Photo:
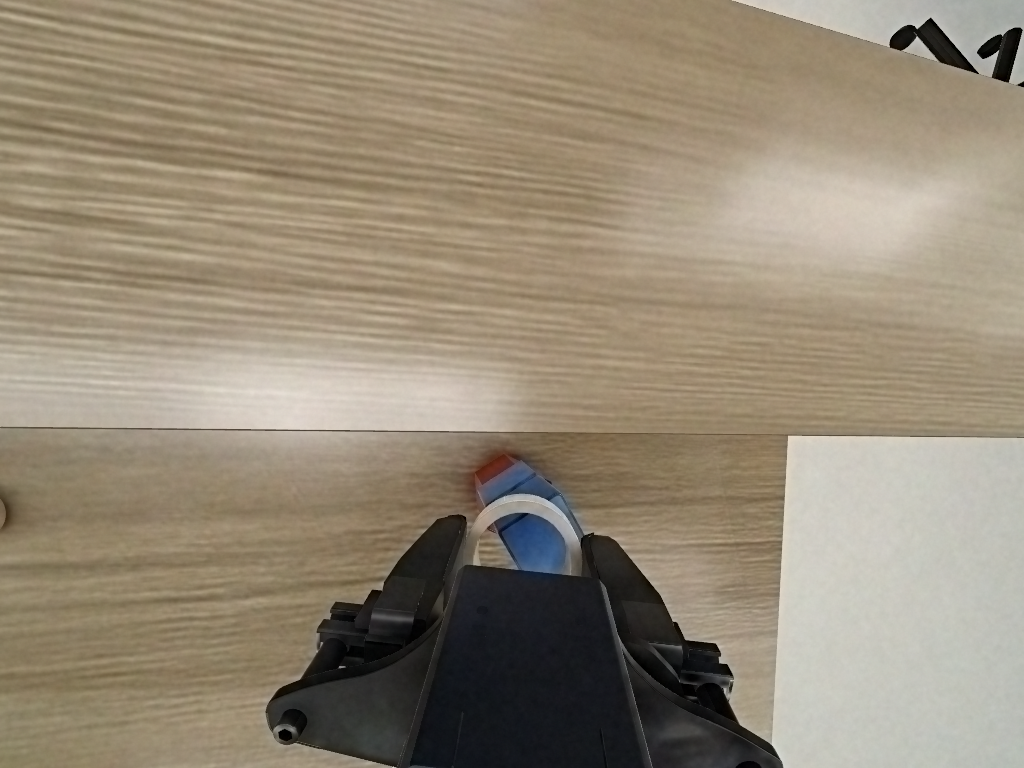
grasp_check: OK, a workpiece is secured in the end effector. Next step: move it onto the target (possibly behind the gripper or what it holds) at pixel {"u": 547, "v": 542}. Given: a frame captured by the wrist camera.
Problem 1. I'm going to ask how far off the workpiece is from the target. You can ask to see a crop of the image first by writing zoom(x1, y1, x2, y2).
zoom(380, 360, 660, 640)
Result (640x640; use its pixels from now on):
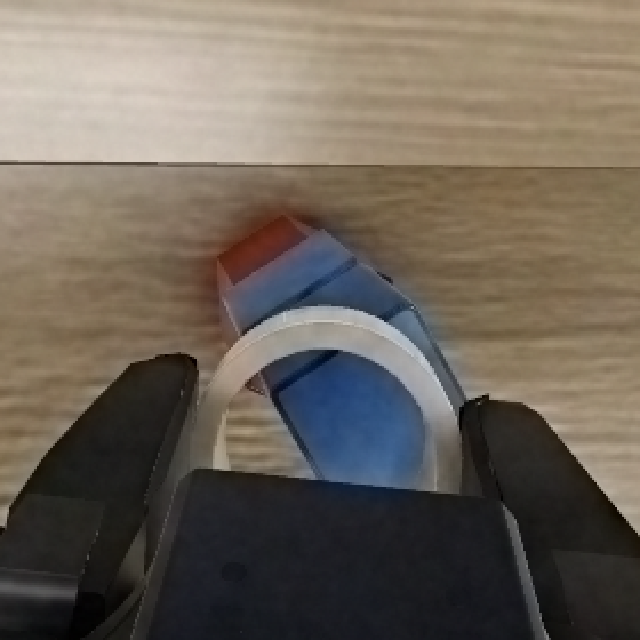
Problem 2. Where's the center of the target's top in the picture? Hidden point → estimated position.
(381, 416)
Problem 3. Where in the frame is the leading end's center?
(324, 434)
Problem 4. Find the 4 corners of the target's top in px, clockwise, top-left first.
(265, 393), (412, 296), (492, 439), (350, 538)
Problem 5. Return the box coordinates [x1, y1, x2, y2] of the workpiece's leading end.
[200, 306, 450, 566]
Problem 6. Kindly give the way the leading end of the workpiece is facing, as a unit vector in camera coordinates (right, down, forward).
[0.03, 0.12, 0.99]
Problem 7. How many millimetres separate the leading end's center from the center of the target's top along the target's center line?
6 mm
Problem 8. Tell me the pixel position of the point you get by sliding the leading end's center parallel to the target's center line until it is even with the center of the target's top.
(315, 418)
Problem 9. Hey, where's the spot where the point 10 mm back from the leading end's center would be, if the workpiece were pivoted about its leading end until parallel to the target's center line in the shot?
(340, 460)
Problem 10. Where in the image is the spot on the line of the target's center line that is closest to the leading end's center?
(393, 431)
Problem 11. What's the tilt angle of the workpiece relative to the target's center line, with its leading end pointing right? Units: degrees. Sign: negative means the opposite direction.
14
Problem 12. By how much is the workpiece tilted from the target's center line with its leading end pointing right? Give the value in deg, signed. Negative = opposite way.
14
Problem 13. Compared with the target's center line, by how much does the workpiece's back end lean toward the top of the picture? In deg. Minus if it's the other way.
7
